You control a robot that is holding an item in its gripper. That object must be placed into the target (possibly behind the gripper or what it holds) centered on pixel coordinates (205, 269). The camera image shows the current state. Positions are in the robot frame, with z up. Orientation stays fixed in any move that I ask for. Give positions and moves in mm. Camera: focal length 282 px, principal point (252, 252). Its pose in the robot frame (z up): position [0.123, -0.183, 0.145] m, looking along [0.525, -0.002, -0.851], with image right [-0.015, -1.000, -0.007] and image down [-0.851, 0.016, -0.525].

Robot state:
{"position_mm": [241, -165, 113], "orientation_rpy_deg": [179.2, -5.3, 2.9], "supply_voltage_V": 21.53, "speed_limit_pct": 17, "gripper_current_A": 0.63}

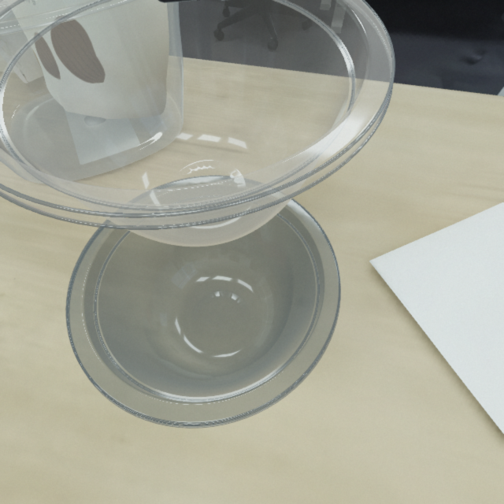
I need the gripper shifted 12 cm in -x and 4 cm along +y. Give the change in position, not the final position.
[-120, 40, 0]
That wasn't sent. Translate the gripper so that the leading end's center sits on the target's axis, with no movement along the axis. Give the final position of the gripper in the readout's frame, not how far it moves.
[210, -165, 113]
